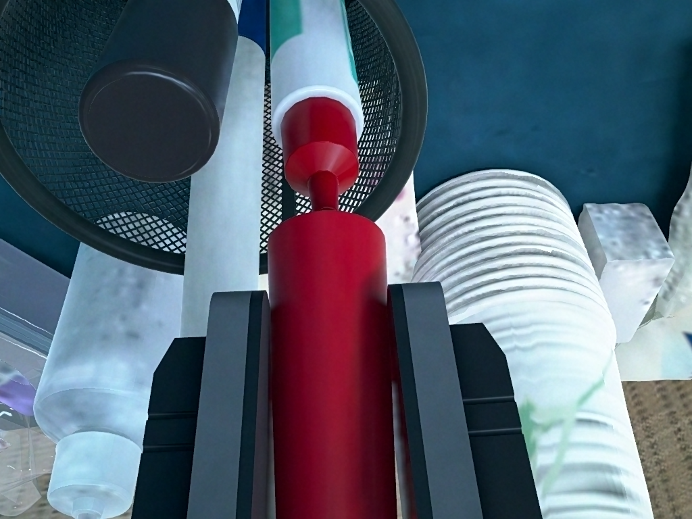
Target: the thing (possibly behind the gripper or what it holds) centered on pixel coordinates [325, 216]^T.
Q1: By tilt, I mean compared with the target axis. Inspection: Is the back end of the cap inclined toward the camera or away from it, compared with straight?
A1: The back end is inclined 11.9° away from the camera.
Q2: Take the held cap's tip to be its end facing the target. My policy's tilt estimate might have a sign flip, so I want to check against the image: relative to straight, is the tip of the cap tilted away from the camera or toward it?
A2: The tip is tilted toward the camera.
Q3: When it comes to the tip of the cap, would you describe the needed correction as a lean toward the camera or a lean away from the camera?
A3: Away
